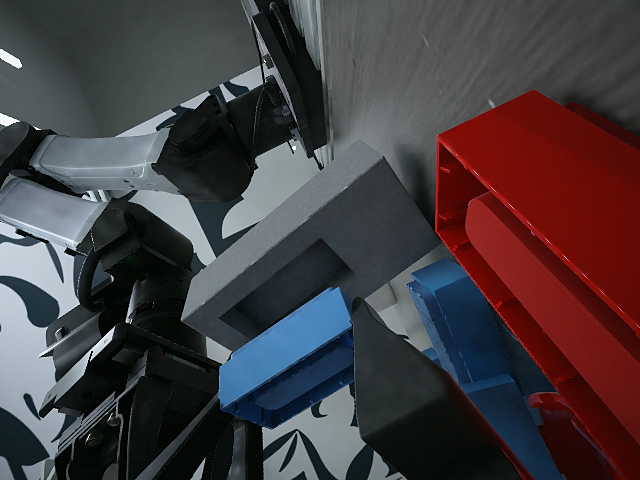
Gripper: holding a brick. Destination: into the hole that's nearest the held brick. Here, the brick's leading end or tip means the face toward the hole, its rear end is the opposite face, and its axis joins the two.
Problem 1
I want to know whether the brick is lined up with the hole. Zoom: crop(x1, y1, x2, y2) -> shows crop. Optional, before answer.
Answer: crop(140, 180, 400, 440)
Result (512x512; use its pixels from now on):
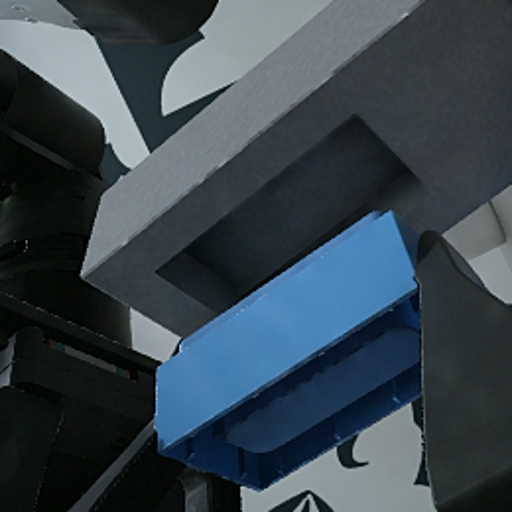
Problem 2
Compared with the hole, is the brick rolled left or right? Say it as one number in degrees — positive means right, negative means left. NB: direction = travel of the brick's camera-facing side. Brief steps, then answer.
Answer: Across its leading end, its midline runs from (214, 365) to (413, 234)
Matched to the hole, that would run from (216, 366) to (411, 232)
So it's rolled about 1° right
Answer: 1
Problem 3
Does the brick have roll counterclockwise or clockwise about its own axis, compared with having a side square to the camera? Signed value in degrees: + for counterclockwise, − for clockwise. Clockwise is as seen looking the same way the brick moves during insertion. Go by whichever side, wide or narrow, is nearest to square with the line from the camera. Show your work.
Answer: Across its leading end, its midline runs from (214, 365) to (413, 234)
Square to the camera, that would run from (181, 333) to (431, 273)
So it's rolled about 31° counterclockwise
Answer: 31
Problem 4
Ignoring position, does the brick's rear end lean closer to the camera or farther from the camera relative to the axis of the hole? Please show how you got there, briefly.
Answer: Leading end at (309, 302)
20 mm back along its center line: (325, 381)
If it were straight, that would be at (322, 375)
The difference has a component of 6.9 px farther from the camera
At about 3.18 px/mm, that's 6.9 / 3.18 = 2.2 mm
Its rear end leans asin(2.2 / 20) = 6° that way, so its leading end points closer to the camera
Answer: Farther
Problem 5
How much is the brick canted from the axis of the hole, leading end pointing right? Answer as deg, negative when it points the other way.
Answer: -1
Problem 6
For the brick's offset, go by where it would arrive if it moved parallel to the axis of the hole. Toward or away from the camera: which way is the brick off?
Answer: Away from the camera
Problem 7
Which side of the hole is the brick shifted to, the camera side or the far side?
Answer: The far side, 4.0 mm.
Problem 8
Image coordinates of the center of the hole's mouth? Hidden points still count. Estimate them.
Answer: (296, 232)
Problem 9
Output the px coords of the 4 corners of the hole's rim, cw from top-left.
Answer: (153, 272), (355, 112), (433, 194), (246, 332)
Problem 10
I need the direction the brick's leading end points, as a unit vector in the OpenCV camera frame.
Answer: [-0.22, -0.57, 0.79]
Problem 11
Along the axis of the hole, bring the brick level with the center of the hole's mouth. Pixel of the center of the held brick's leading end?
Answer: (299, 244)
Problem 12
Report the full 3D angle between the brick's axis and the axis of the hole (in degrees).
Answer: 6°
